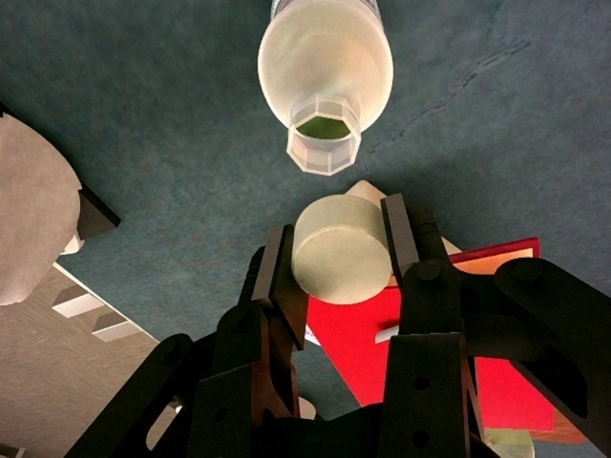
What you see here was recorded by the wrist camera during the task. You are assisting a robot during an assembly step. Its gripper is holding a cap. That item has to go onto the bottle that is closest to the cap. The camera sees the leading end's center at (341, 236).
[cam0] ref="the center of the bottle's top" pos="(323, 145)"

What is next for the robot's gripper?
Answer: Tilt the cap's back end 10.4° away from the camera, pivoting on its leading end. Shift the cap 6 mm left and 18 mm toward the camera. Then slide it straight on.
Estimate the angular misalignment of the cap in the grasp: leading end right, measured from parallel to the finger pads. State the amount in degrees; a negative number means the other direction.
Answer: -0.5
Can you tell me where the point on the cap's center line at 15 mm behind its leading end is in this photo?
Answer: (342, 264)
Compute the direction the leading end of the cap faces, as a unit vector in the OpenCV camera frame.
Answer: [0.06, -0.55, 0.83]
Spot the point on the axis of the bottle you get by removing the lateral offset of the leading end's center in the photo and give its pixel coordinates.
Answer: (321, 194)
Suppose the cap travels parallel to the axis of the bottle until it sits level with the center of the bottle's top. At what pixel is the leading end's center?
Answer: (340, 186)
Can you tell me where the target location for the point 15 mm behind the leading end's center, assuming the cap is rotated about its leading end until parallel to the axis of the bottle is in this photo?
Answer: (342, 271)
